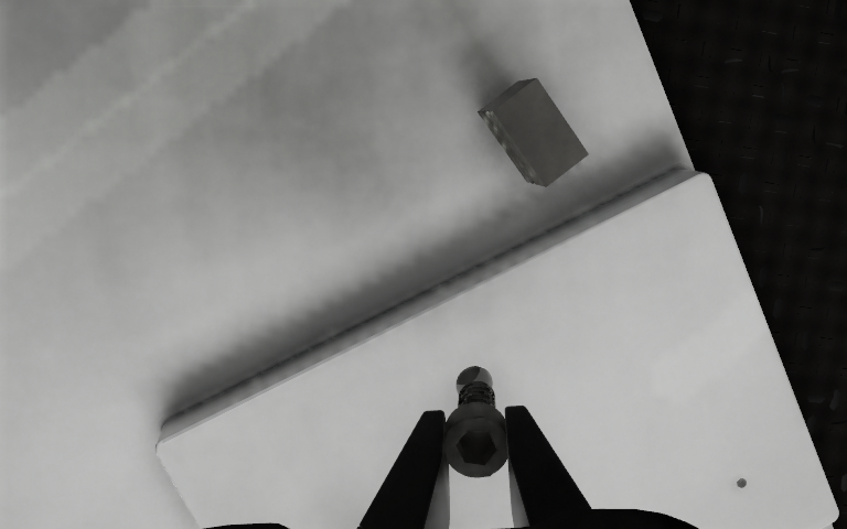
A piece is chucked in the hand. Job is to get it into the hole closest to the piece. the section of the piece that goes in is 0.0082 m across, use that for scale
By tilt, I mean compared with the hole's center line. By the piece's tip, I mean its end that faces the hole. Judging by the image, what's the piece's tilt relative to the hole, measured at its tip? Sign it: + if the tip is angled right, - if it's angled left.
13°
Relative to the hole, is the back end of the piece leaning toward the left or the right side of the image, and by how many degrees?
Toward the left side, 13 degrees
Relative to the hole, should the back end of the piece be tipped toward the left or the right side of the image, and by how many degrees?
Toward the right side, 13 degrees
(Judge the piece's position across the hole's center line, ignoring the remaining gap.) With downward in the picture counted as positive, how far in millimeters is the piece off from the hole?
-3 mm
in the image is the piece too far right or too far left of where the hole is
too far left
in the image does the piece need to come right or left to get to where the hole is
right
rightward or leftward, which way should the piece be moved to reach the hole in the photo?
rightward
